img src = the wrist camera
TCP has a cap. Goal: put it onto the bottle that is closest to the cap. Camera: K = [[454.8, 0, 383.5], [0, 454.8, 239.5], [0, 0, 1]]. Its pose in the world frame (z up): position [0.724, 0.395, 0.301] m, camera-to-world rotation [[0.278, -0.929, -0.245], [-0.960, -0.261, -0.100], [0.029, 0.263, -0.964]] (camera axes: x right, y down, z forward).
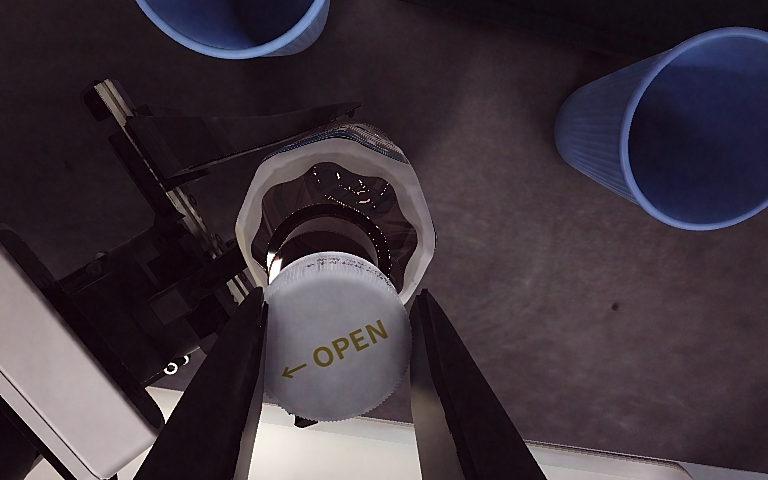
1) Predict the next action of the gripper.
Tilt the cap's back end 5.2 degrees to the left and 5.7 degrees away from the viewer, pivoting on its leading end. Move the cap 0.3 cm to the left and 0.5 cm toward the viewer. Then push it straight on.
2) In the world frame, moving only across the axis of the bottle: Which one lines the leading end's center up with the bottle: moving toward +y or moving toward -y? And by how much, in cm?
0.4 cm +y
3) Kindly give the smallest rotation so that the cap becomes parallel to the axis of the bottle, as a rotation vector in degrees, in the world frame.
[-5, -6, 0]
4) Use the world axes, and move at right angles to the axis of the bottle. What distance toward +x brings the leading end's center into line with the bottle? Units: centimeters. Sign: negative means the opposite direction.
+0.5
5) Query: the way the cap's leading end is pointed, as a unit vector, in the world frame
[-0.10, 0.09, -0.99]
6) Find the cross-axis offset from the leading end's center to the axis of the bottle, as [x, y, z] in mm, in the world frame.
[5.2, 3.5, 0.0]
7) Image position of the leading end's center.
(330, 319)
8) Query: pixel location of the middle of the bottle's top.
(323, 284)
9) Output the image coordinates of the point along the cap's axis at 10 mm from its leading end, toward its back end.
(332, 338)
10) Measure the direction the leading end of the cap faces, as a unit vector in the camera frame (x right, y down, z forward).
[-0.14, -0.19, 0.97]
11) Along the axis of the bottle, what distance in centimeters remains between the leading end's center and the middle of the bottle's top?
0.5 cm
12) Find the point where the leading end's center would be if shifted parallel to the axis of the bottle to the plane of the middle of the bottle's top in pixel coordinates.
(332, 309)
